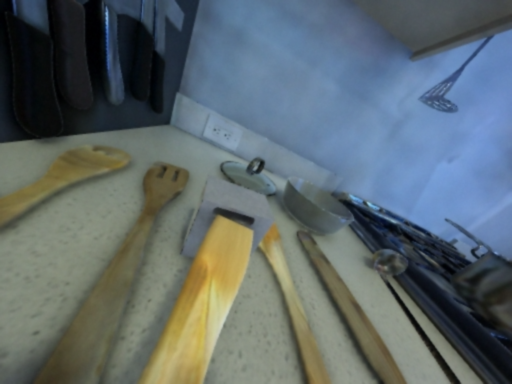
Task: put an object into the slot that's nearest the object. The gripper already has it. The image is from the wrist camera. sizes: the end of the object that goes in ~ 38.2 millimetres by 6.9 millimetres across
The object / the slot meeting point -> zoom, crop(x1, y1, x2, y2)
crop(120, 134, 370, 384)
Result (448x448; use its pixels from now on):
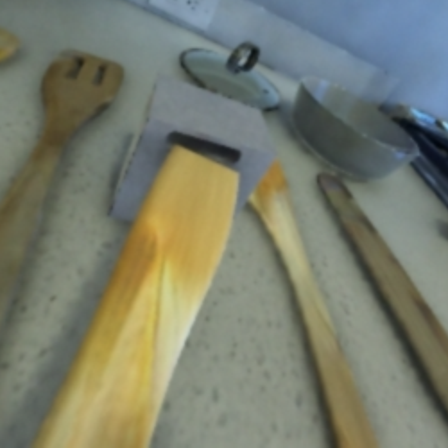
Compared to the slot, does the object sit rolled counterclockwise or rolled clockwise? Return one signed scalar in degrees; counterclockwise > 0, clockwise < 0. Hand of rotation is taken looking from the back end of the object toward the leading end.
-1
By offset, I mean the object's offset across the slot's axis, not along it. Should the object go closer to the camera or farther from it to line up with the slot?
Closer
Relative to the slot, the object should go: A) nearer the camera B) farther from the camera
A
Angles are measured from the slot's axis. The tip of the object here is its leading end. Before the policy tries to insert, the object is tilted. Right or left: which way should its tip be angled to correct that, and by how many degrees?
Left, 12 degrees
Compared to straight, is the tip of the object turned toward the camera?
No
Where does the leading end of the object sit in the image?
[206, 160]
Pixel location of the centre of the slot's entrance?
[204, 148]
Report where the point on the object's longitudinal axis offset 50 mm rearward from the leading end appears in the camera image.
[182, 243]
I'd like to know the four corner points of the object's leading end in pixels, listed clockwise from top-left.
[175, 141], [241, 171], [236, 179], [171, 149]
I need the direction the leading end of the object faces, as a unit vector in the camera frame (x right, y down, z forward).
[0.05, -0.40, 0.91]
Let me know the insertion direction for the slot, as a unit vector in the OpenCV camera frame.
[-0.16, -0.50, 0.85]
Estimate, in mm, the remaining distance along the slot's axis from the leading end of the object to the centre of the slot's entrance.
6.0 mm
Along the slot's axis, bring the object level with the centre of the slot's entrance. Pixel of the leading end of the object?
[206, 153]
